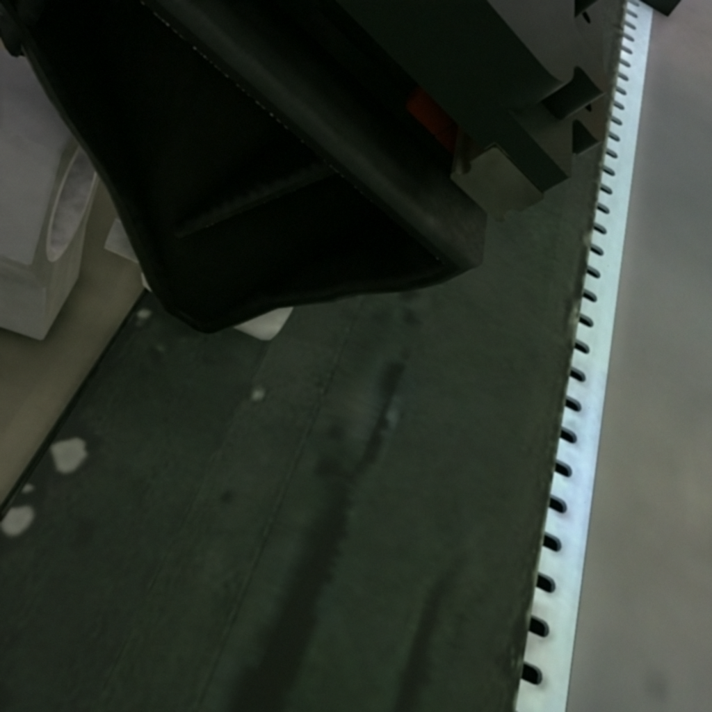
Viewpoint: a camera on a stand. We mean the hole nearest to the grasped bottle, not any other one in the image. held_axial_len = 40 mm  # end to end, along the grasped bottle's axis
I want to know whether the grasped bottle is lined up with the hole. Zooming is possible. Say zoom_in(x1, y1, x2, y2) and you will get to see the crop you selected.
zoom_in(0, 120, 250, 370)
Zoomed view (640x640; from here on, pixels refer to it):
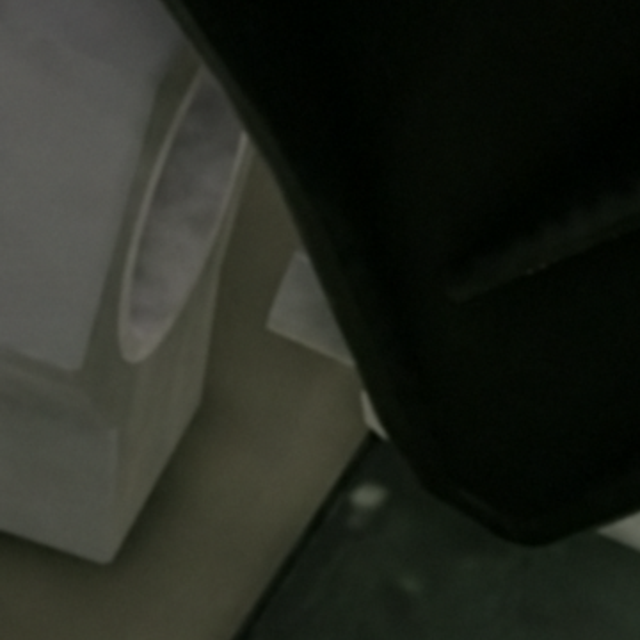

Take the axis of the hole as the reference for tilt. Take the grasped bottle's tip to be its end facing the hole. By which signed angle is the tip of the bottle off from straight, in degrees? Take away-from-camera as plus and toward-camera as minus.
-4.5°

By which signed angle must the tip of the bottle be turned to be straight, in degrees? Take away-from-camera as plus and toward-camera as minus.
+4.5°

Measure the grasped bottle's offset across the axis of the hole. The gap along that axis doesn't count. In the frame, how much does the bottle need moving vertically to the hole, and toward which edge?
2.1 mm, toward the top edge

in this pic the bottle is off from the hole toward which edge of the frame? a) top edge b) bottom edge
b

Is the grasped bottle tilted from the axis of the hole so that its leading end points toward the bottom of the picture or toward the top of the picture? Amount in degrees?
4.6° up

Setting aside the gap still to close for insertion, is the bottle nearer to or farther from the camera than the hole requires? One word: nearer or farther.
farther
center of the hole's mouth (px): (191, 194)
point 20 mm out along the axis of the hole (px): (439, 287)
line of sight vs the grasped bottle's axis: 85.7°
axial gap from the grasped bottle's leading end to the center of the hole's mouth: 8.3 mm
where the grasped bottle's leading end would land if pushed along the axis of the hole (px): (196, 223)
